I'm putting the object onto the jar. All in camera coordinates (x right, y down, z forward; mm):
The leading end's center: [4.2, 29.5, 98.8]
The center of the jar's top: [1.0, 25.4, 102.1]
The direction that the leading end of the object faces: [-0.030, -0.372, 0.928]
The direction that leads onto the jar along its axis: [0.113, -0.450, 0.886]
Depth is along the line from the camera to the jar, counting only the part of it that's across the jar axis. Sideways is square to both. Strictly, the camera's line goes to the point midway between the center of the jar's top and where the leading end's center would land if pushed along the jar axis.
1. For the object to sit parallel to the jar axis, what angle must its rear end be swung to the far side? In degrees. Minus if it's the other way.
+5.8
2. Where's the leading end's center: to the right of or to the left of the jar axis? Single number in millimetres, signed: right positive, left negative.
+4
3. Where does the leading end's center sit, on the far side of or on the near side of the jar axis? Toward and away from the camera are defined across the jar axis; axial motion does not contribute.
Far side
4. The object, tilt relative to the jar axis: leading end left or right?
Left
